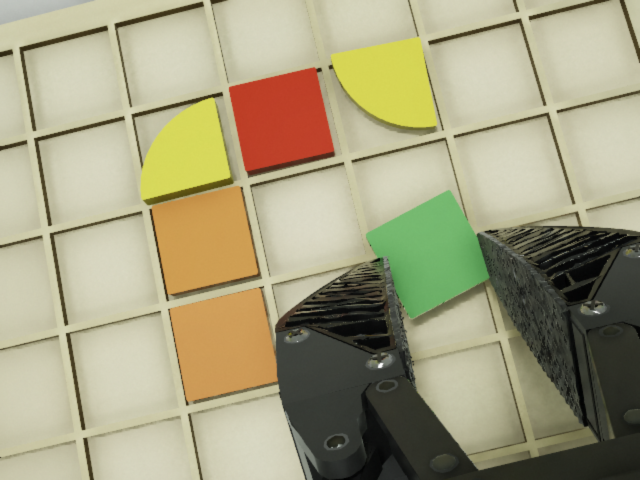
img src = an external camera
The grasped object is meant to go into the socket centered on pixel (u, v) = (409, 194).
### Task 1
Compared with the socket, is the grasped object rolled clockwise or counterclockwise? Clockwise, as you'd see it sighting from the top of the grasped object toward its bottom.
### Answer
counterclockwise
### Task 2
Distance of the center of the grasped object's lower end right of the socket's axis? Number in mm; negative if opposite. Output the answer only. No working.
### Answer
+5.0
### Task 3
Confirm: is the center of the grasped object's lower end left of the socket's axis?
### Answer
no
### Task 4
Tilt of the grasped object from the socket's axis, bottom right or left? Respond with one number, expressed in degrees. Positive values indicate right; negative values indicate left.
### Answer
+1
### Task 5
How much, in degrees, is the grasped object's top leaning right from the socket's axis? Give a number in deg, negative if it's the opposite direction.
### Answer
-1
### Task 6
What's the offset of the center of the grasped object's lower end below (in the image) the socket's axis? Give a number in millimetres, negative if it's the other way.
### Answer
+18.2
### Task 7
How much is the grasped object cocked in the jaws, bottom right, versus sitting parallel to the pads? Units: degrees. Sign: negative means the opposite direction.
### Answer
0
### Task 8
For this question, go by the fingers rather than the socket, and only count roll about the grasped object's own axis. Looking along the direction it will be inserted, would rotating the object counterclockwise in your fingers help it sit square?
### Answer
No
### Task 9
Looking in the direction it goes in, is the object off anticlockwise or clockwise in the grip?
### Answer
anticlockwise
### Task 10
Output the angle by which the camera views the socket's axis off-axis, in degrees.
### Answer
13°
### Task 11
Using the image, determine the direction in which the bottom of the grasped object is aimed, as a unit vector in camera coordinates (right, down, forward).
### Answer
[0.10, 0.16, 0.98]
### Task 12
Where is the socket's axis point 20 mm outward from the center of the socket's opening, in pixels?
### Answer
(413, 176)
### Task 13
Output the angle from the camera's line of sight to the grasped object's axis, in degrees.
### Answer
8°
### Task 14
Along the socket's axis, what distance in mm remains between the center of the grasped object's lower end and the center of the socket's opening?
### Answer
Hard to tell when looking along the axis: about 0 to 11 mm. A look from the side would help.
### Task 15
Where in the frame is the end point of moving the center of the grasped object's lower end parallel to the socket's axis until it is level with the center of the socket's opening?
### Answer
(429, 257)
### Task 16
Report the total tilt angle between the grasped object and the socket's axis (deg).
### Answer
2°
